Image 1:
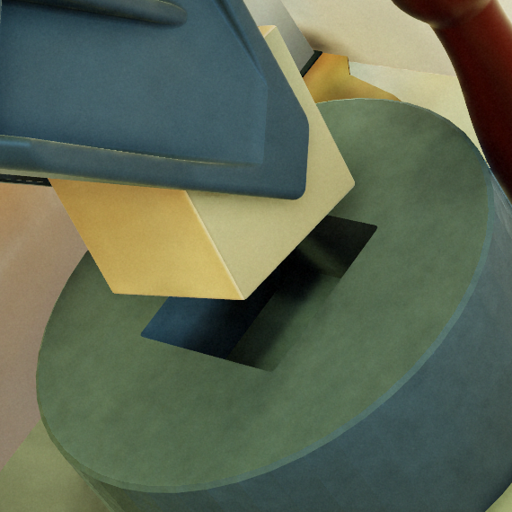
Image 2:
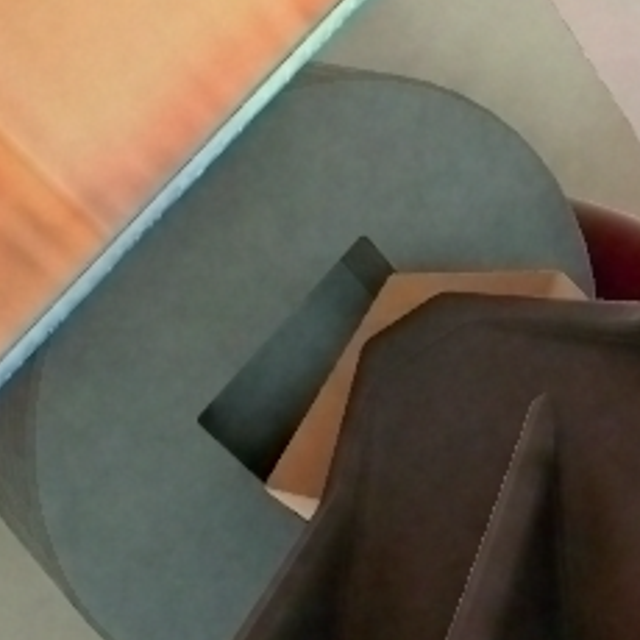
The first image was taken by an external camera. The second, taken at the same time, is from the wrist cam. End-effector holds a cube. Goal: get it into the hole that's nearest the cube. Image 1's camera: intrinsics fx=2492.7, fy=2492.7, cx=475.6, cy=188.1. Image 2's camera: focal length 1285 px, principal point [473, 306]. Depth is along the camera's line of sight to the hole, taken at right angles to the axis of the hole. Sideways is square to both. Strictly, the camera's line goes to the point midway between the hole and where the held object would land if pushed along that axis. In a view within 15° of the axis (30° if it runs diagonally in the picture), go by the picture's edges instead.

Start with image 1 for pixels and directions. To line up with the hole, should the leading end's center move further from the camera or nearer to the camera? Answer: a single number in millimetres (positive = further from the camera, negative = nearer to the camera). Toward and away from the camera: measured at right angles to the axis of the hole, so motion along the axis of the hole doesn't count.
3

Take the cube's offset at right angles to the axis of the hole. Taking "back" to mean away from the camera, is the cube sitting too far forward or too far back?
too far forward

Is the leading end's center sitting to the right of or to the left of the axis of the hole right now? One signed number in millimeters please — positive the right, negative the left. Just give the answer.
1

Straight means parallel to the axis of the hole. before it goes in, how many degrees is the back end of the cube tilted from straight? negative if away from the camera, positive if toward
-11°

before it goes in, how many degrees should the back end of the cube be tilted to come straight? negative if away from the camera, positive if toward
+11°

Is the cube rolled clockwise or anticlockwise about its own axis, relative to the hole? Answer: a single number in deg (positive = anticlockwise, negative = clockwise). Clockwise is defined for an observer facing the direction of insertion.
5

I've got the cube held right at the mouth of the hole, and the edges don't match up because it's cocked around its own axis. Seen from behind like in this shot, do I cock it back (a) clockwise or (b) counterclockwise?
a

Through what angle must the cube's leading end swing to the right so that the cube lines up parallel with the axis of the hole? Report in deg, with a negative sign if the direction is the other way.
7

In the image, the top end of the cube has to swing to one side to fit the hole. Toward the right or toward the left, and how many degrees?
Toward the left, 7°
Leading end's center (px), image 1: [234, 239]
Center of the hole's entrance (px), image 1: [258, 281]
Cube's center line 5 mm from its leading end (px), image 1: [220, 213]
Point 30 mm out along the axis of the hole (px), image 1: [165, 152]
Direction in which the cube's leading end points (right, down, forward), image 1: [0.38, 0.81, 0.45]
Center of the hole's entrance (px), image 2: [354, 400]
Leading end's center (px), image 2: [413, 445]
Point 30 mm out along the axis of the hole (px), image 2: [499, 481]
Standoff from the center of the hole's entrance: 11 mm
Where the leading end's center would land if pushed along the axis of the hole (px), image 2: [364, 417]
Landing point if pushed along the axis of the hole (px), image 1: [268, 286]
